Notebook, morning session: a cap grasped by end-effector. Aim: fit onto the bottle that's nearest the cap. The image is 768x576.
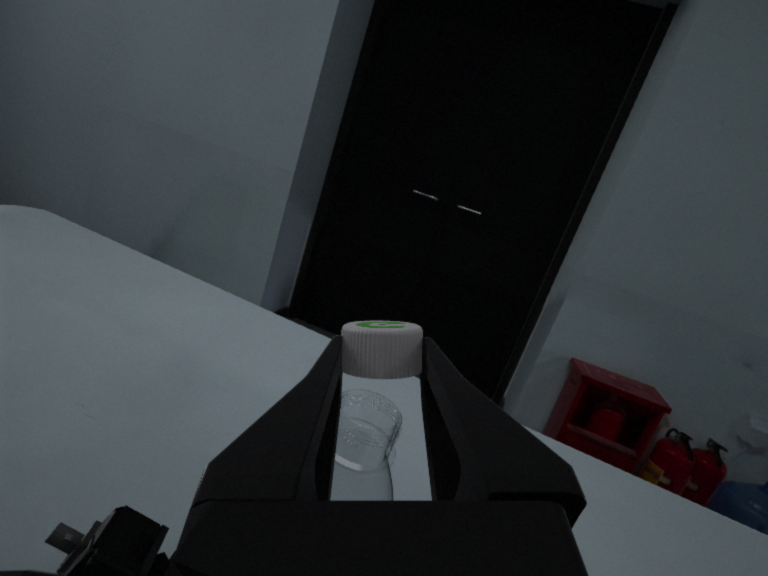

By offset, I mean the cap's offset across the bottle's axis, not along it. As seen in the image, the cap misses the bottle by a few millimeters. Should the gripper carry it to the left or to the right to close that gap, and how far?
To the right, 1.0 mm

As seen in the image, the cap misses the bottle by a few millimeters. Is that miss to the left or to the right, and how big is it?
To the left, 1.0 mm

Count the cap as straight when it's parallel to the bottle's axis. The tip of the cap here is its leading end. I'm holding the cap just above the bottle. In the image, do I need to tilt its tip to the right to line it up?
No

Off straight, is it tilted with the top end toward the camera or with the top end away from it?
Top away
